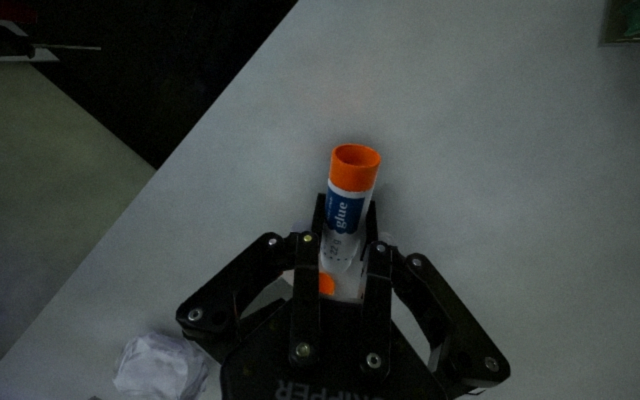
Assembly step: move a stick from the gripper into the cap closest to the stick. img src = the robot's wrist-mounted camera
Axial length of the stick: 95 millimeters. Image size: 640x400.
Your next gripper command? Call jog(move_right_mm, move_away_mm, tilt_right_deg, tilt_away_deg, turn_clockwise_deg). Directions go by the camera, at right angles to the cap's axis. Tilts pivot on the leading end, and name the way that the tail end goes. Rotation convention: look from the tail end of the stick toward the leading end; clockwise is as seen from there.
jog(-10.4, -2.6, 0, 8, 0)
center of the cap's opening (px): (318, 284)
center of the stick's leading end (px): (335, 262)
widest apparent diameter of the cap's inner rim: 30 px
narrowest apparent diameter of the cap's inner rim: 23 px
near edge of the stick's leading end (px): (333, 273)
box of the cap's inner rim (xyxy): [303, 272, 333, 296]
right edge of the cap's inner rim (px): (333, 286)
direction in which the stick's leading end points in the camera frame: [-0.09, 0.78, 0.62]
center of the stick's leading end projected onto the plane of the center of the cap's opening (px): (331, 284)
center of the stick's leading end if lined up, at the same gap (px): (321, 262)
